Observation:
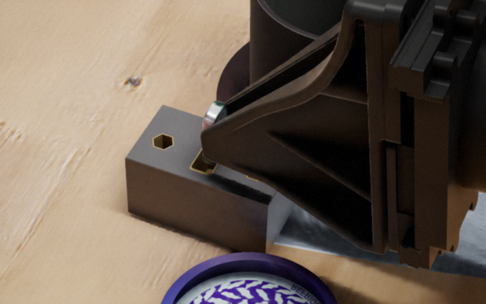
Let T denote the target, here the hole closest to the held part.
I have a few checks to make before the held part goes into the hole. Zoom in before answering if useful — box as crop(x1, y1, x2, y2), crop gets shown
crop(120, 90, 250, 220)
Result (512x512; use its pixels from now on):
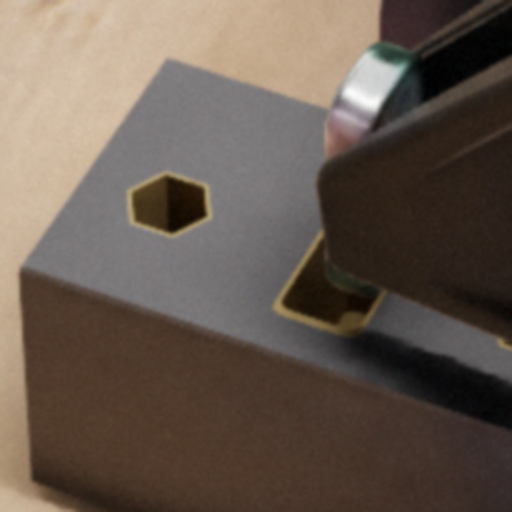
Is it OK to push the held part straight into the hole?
Not yet. Twist the held part 2° counterclockwise, as seen from its upper end. Move the held part 0.2 cm left and 0.2 cm away from the camera. Then slide it straight in.
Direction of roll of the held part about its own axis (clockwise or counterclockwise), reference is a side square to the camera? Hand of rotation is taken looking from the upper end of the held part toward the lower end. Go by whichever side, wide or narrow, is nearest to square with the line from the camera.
Clockwise
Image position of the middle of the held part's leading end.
(375,266)
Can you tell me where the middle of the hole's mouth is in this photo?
(351,264)
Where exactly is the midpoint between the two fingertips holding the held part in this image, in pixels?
(355,165)
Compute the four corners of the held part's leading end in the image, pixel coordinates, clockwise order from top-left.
(378,223), (421,238), (372,311), (328,295)
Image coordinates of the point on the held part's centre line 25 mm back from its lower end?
(374,76)
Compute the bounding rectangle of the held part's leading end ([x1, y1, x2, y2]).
[328, 223, 421, 311]
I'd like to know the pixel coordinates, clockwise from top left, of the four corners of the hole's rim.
(347,197), (424,223), (355,332), (277,306)
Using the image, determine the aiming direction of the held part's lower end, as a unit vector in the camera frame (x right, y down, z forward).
[-0.01, 0.69, 0.72]
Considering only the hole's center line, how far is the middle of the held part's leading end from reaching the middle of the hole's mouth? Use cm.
0.2 cm
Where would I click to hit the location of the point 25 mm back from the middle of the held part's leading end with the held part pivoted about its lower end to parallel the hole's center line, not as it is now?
(377,74)
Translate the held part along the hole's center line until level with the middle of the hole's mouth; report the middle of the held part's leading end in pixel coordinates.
(375,277)
